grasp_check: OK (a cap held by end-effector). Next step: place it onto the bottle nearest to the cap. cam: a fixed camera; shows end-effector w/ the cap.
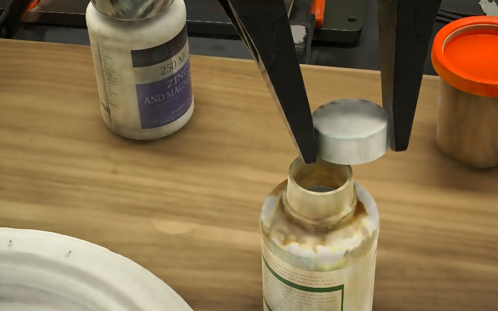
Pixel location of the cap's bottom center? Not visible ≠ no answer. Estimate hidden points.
[350, 143]
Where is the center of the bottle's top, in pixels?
[320, 171]
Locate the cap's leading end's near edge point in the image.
[349, 166]
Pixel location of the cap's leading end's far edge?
[350, 122]
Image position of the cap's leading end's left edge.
[310, 144]
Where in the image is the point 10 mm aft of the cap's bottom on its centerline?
[349, 118]
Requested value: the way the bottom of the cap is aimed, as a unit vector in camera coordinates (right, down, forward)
[0.07, 0.83, 0.55]
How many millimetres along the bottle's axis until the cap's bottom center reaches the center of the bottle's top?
3.7 mm
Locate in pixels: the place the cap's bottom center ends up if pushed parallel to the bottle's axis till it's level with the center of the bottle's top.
[349, 151]
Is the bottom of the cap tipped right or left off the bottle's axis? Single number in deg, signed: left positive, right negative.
-2.9
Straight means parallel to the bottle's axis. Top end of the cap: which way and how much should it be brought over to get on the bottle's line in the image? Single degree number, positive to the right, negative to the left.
2.9°
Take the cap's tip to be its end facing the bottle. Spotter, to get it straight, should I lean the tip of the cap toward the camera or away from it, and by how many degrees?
Away from the camera, 9.3°
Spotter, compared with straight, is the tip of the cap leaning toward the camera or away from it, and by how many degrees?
Toward the camera, 9.3°
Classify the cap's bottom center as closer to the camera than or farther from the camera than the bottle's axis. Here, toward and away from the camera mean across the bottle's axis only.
Farther
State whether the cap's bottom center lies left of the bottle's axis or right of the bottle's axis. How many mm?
Right, 9.7 mm
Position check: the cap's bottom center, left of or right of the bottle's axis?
Right
